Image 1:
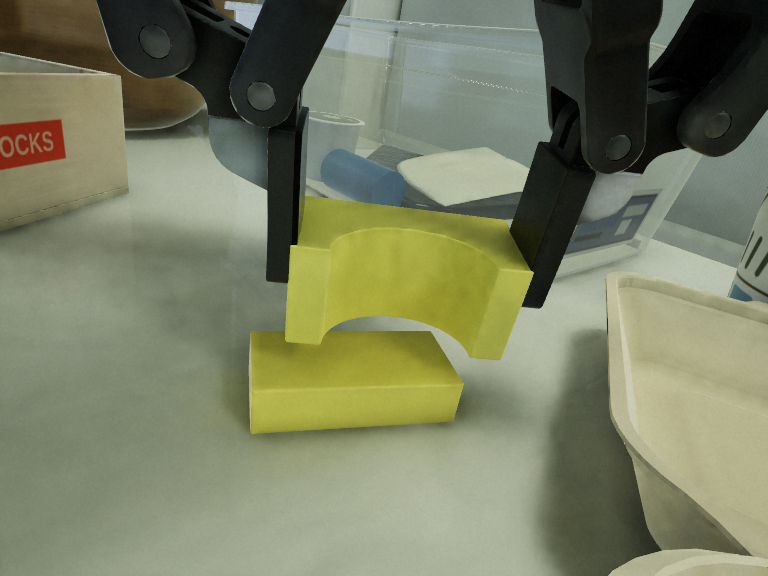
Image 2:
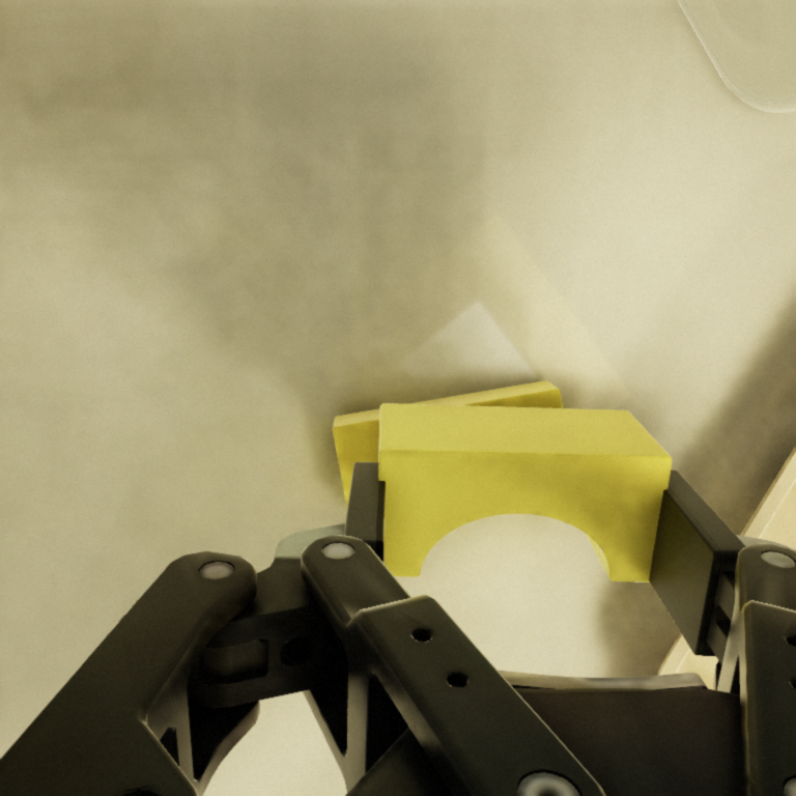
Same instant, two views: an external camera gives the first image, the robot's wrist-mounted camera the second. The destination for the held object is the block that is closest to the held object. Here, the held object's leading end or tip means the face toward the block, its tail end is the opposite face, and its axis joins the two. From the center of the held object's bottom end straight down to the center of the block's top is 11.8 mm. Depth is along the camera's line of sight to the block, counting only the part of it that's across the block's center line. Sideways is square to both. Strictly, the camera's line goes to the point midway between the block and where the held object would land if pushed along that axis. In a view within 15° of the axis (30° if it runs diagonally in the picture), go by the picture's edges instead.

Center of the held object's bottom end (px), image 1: (392,319)
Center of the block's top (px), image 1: (355,356)
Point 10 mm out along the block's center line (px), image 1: (359,327)
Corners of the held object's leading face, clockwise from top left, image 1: (296,281), (479,300), (501,361), (284,342)
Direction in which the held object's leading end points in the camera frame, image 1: [-0.15, 0.82, 0.55]
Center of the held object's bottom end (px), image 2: (500,462)
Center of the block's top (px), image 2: (455,462)
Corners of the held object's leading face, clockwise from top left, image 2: (380,402), (629,409), (614,519), (376,513)
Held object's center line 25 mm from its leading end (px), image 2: (517,509)
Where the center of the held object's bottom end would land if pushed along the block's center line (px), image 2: (492,450)
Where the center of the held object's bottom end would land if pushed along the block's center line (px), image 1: (386,352)
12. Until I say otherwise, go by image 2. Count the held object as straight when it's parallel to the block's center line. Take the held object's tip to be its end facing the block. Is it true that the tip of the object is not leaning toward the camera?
No
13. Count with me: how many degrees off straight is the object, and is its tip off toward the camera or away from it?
6 degrees, toward the camera.
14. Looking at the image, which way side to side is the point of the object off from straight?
Right
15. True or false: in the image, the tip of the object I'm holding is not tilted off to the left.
True
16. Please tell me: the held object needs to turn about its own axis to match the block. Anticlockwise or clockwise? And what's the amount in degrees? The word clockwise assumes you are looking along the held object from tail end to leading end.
Anticlockwise, 11°
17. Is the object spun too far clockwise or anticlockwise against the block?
clockwise
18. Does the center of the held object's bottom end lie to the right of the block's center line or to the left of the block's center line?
Right
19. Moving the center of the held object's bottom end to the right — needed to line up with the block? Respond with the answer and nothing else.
No
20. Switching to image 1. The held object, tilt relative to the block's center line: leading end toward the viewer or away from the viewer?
Away
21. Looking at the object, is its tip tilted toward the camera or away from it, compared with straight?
away
